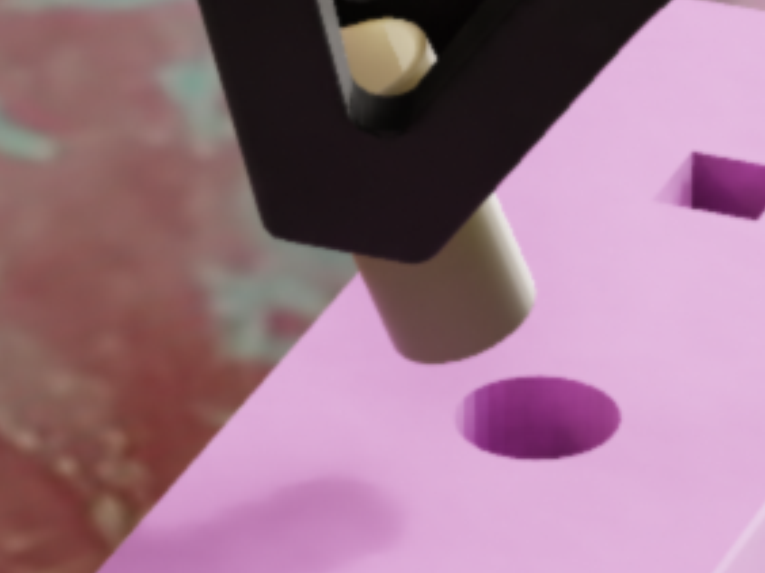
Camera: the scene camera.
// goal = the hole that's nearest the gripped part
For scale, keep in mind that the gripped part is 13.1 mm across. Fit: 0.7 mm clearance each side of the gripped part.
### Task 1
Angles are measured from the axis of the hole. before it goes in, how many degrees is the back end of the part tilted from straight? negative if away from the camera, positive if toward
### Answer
+5°
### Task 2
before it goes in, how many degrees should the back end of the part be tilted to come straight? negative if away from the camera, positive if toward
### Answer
-5°
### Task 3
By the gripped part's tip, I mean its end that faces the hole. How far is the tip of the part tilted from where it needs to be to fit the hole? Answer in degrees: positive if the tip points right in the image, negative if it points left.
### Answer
+19°
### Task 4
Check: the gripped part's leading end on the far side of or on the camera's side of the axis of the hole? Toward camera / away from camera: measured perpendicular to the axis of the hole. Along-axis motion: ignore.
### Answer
Camera's side
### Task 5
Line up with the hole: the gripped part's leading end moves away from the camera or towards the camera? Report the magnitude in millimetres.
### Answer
Away, 5.9 mm
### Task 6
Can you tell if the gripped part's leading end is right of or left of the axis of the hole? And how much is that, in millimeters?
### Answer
Left, 6.2 mm
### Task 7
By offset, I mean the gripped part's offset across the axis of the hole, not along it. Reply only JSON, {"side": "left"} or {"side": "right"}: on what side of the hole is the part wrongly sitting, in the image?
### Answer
{"side": "left"}
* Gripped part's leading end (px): [463, 316]
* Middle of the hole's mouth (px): [537, 417]
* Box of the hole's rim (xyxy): [453, 376, 620, 460]
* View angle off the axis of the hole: 60°
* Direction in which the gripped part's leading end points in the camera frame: [0.36, 0.77, 0.52]
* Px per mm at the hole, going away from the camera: 5.8
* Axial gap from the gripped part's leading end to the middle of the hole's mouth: 13.4 mm
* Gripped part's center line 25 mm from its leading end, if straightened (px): [461, 55]
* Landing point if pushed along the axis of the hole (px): [465, 452]
